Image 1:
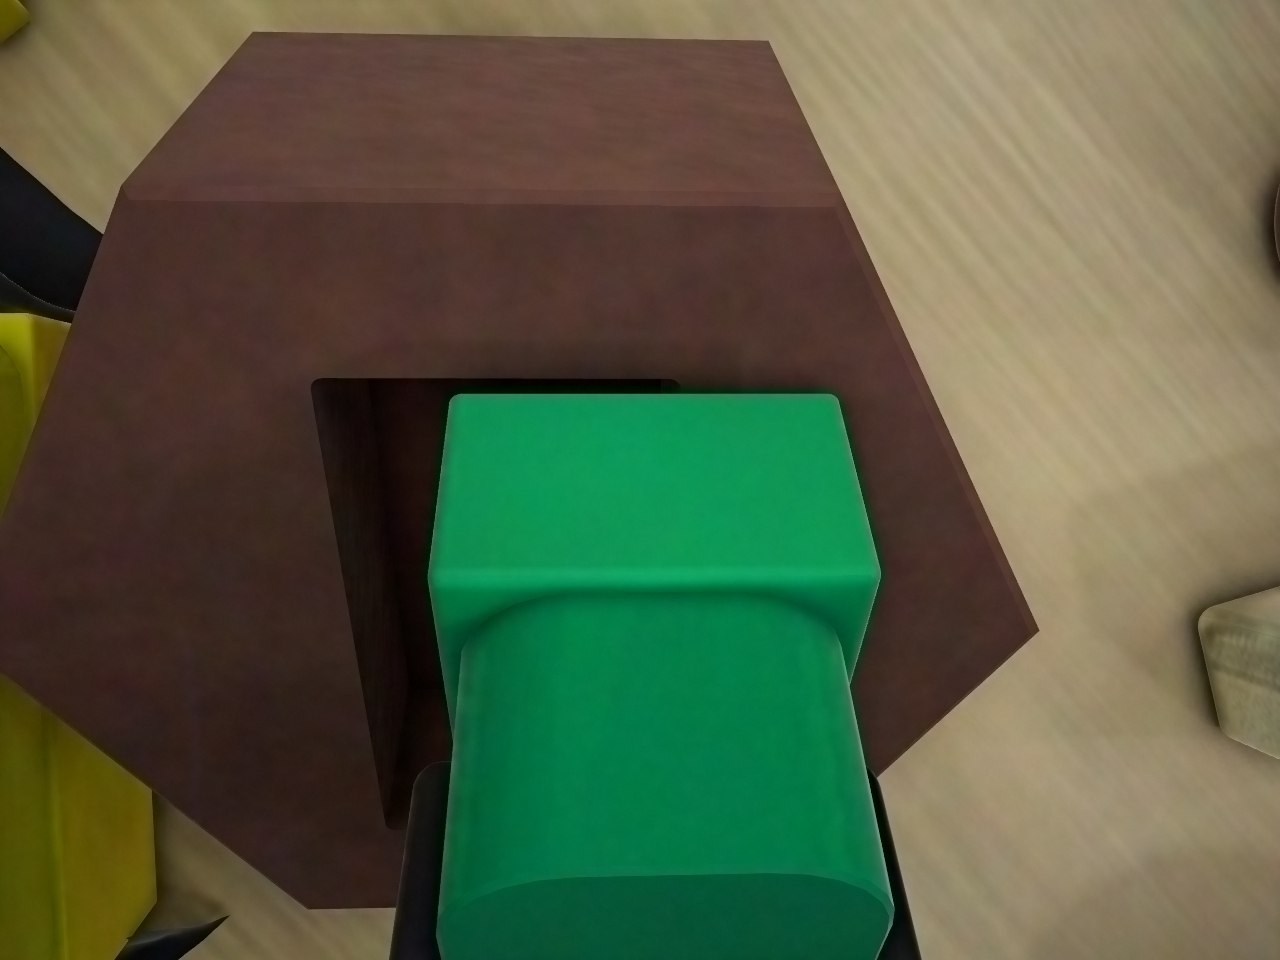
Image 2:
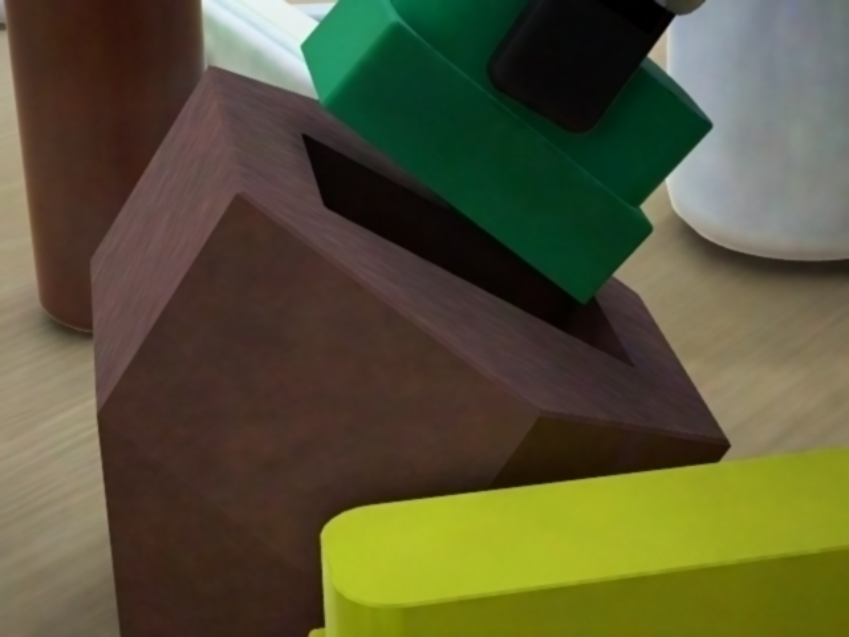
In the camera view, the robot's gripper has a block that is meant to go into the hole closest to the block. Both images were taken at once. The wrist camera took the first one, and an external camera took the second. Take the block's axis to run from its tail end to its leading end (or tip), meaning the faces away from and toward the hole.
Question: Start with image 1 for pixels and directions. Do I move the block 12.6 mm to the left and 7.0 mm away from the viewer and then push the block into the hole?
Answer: No. Swing the block's tail end 8° toward the viewer, pivoting on its leading end. Then make that move, and slide it straight in.

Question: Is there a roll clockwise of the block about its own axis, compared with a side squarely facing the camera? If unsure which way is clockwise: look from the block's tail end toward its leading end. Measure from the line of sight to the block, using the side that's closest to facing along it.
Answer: Yes
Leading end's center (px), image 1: [634, 635]
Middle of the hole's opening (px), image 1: [511, 639]
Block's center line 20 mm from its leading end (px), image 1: [642, 821]
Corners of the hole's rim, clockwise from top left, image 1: [308, 377], [682, 378], [655, 825], [386, 830]
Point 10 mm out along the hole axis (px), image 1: [506, 710]
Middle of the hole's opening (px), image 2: [467, 249]
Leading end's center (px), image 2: [442, 175]
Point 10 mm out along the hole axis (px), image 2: [498, 204]
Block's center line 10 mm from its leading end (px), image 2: [479, 134]
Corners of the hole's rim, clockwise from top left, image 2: [300, 131], [588, 285], [635, 369], [324, 207]
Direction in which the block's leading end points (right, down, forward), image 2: [-0.65, 0.72, 0.24]
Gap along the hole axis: 6.4 mm
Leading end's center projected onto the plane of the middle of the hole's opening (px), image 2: [423, 203]
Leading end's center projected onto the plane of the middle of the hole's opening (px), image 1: [632, 591]
